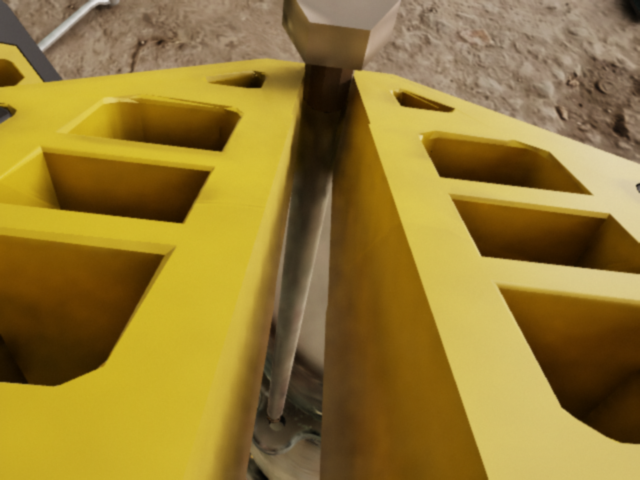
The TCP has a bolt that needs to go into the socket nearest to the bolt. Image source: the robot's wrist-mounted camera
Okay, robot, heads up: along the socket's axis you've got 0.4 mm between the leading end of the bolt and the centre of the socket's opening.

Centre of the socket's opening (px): (277, 422)
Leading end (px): (274, 416)
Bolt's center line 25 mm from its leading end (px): (276, 399)
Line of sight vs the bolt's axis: 12°
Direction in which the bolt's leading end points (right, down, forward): [-0.10, 0.47, 0.88]
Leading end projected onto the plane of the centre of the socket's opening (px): (273, 416)
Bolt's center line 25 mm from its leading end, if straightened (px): (276, 396)
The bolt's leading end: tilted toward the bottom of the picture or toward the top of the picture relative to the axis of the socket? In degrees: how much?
2° up
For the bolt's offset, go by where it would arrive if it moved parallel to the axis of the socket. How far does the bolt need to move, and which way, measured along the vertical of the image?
2 mm toward the bottom
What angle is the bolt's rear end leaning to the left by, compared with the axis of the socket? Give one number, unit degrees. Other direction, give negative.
-1
